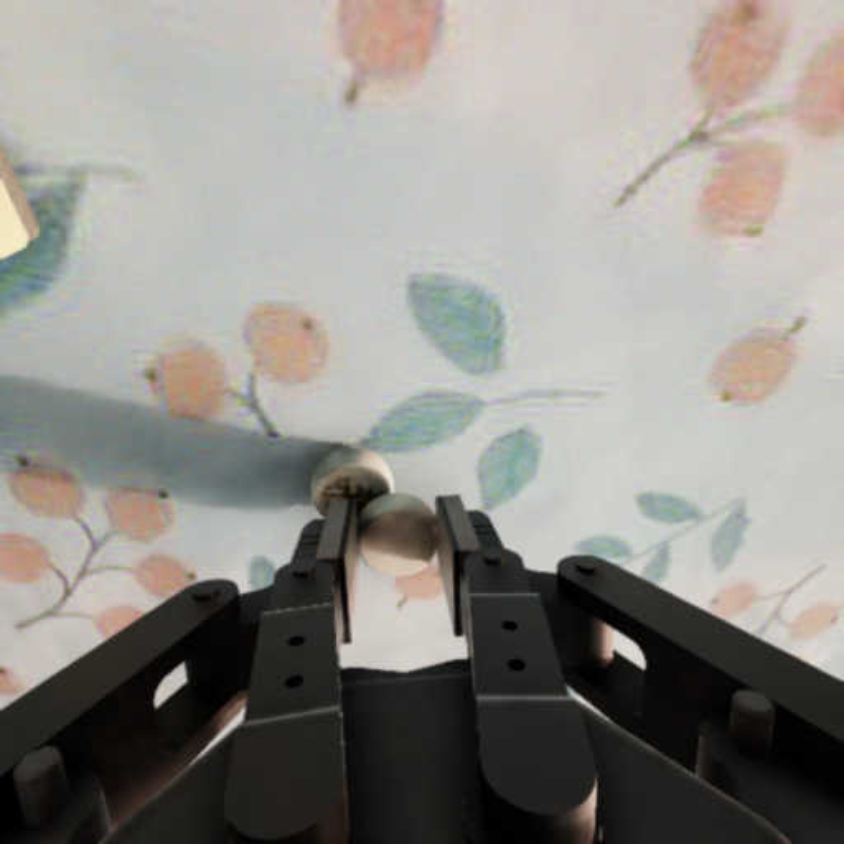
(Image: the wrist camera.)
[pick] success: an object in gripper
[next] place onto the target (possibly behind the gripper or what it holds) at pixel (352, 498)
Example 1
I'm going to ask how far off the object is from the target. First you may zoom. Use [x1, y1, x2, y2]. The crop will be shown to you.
[220, 350, 540, 670]
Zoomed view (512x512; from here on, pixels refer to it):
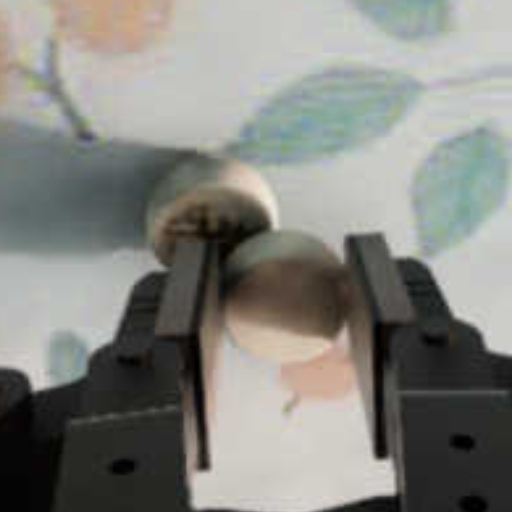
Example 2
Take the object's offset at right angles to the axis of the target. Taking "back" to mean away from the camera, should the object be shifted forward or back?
forward
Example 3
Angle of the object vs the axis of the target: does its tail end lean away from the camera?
no
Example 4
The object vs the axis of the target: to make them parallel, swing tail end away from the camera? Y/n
yes
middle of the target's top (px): (211, 238)
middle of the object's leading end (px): (282, 280)
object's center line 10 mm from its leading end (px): (284, 312)
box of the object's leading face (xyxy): [219, 226, 344, 331]
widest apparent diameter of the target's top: 128 px
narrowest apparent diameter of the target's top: 101 px
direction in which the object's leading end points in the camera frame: [-0.07, -0.41, 0.91]
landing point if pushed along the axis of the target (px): (282, 273)
